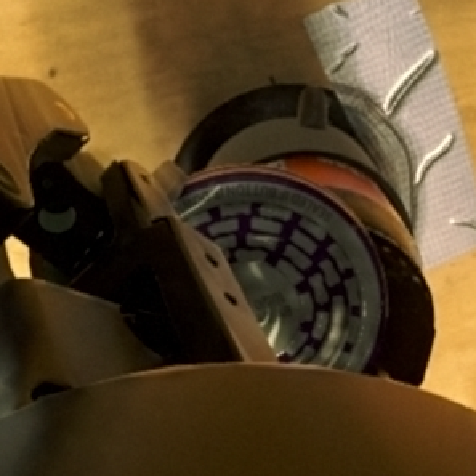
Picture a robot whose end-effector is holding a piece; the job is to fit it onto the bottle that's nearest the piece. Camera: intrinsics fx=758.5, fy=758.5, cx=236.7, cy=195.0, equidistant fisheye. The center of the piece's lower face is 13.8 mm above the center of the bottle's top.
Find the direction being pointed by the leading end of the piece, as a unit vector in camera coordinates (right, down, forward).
[-0.02, -0.15, 0.99]

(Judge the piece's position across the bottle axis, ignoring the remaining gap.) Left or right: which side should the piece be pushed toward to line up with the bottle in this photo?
right

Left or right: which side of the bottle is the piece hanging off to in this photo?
left

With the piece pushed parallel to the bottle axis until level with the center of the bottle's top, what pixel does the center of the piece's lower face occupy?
[245, 282]

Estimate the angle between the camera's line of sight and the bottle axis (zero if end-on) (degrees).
28 deg

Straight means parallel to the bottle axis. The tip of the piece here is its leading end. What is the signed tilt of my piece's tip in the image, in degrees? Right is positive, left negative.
-2°

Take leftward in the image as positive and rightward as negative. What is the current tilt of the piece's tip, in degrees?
2°

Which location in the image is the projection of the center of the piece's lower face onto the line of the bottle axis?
[332, 372]

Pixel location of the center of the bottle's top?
[326, 347]

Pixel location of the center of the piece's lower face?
[245, 304]

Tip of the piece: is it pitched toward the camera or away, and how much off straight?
Away, 6°

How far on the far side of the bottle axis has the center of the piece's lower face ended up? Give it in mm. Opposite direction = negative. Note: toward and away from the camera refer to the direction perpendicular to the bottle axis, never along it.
-22

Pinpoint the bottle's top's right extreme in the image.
[436, 328]
